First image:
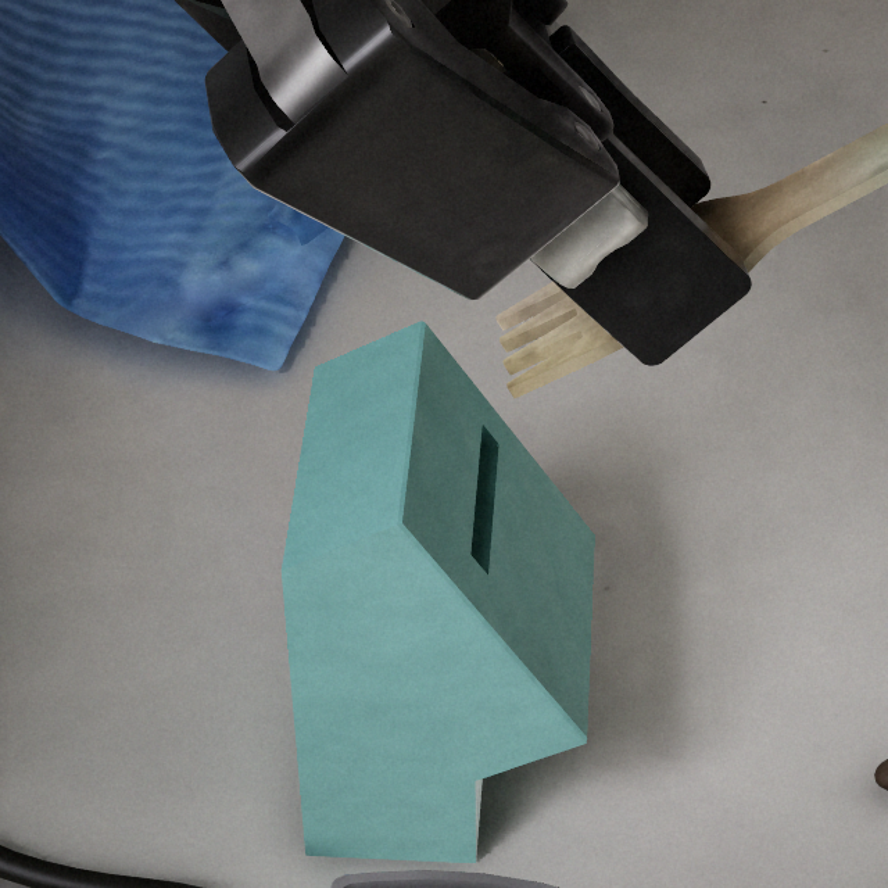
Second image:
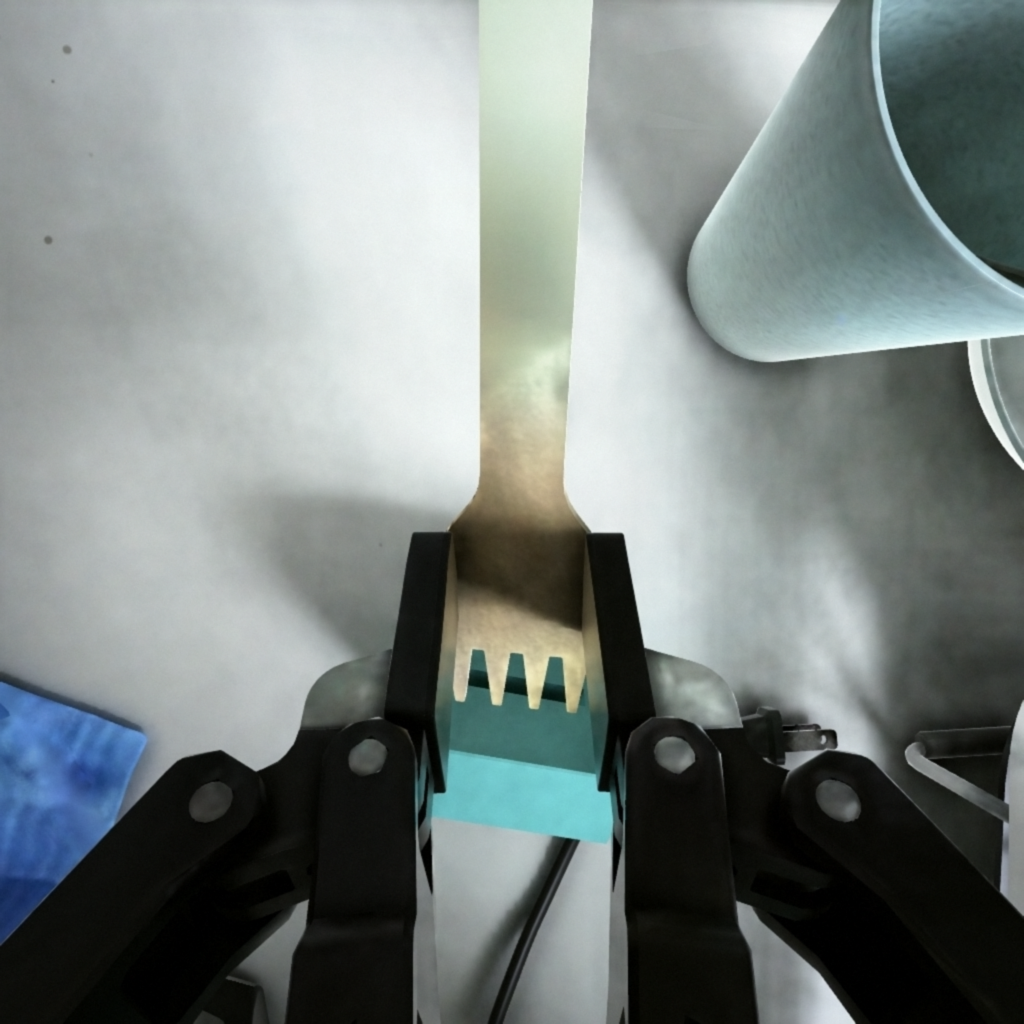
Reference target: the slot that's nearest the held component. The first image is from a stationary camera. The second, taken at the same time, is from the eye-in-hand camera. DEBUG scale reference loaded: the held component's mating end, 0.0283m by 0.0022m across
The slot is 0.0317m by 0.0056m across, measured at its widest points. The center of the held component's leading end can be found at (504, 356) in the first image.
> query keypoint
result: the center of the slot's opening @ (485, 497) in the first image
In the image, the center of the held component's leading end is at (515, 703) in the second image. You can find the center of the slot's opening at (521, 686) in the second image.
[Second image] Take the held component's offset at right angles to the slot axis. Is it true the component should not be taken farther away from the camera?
No
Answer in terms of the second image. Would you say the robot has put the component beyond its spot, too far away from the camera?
No
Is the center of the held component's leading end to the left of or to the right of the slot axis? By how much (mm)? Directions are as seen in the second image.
0.0 mm
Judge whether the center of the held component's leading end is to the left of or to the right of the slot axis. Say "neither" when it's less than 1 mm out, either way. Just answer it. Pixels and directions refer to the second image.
neither
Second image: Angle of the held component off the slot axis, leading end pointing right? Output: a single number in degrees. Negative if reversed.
13
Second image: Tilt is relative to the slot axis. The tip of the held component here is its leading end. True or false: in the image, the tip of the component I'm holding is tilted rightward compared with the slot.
True
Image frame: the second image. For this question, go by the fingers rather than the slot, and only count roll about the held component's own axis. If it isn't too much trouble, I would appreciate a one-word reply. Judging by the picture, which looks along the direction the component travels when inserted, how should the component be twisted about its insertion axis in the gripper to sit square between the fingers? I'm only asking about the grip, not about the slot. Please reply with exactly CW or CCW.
CCW
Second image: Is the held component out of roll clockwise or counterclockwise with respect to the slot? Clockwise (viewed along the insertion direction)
Clockwise
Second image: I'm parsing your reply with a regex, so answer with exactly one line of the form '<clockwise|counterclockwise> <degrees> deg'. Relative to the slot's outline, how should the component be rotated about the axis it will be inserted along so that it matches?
counterclockwise 7 deg
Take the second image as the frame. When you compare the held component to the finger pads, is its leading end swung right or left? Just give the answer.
Left
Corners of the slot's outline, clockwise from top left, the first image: (482, 423), (498, 444), (488, 575), (470, 554)
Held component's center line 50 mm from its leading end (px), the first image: (777, 211)
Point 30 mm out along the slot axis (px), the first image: (640, 436)
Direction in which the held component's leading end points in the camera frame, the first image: [-0.86, 0.46, 0.22]
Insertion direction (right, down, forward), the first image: [-0.85, 0.34, 0.41]
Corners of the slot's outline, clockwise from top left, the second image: (458, 666), (583, 689), (585, 706), (456, 683)
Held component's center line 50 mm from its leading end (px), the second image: (521, 485)
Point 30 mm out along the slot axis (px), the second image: (554, 591)
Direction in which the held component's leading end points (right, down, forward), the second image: [-0.02, 0.87, 0.49]
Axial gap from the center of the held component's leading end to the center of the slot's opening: 16.6 mm
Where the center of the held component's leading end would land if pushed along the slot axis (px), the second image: (497, 756)
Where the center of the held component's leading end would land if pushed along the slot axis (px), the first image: (418, 392)
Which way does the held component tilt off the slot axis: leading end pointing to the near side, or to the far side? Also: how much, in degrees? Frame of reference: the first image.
Near side, 11°
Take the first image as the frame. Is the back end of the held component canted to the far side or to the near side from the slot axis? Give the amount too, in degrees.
Far side, 11°
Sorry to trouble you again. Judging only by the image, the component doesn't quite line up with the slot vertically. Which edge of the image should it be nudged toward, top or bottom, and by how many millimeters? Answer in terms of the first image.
Bottom, 20.6 mm
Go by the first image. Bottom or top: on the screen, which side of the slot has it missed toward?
top
